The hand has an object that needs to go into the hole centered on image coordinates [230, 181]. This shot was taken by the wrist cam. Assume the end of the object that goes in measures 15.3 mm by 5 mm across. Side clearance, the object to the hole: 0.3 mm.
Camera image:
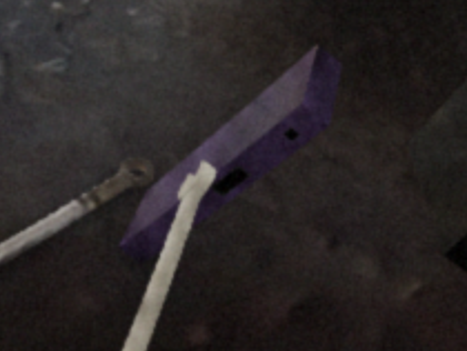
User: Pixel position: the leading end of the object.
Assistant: (201, 170)
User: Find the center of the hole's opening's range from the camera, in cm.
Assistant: 27.3 cm
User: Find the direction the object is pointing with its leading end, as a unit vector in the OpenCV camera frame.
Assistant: [0.25, -0.38, 0.89]
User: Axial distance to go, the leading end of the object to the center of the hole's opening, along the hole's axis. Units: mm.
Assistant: 18 mm
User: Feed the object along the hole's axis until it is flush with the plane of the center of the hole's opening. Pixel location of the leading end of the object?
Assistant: (215, 138)
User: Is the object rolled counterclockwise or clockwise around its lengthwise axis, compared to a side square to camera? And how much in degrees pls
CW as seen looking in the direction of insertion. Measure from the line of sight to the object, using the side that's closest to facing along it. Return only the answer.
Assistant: 20 degrees clockwise
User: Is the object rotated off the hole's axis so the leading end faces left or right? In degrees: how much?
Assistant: 2 degrees left
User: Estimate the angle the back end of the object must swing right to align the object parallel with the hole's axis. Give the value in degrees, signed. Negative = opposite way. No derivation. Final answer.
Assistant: -2
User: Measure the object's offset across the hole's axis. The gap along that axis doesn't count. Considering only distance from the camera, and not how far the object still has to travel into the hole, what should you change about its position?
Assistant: Move it farther from the camera
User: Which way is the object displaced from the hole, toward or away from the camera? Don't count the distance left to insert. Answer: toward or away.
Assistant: toward
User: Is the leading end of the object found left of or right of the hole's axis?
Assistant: Left
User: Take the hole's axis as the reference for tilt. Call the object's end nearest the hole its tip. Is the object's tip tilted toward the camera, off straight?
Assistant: No.
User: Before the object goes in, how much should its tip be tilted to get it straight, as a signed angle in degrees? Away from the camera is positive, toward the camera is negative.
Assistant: -7°
